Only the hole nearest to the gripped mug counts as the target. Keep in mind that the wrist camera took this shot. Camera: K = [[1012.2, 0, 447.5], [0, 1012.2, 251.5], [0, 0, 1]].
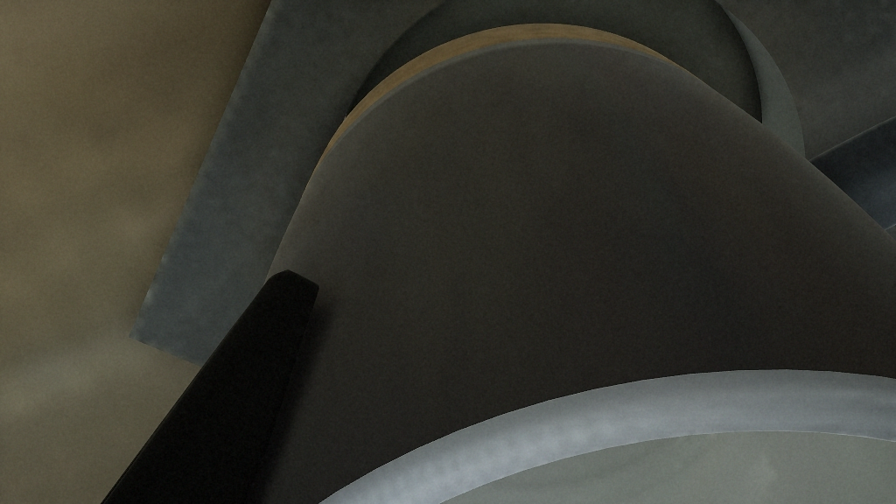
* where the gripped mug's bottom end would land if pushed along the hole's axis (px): (525, 235)
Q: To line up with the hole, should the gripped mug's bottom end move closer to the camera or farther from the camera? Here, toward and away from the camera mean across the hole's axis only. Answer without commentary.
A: closer
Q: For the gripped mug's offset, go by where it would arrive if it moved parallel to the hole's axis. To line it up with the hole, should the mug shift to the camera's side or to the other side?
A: the camera's side
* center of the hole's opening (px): (565, 207)
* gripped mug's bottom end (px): (528, 251)
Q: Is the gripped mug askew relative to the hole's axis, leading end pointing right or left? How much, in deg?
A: 1.3° left
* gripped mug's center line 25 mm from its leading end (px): (544, 327)
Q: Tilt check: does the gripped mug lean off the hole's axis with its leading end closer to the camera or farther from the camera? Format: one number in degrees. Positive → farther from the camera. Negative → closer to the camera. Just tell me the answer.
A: +0.4
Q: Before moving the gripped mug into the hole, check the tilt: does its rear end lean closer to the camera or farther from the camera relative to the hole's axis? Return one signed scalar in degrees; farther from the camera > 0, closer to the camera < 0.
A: -0.4
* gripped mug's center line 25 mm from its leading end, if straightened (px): (540, 329)
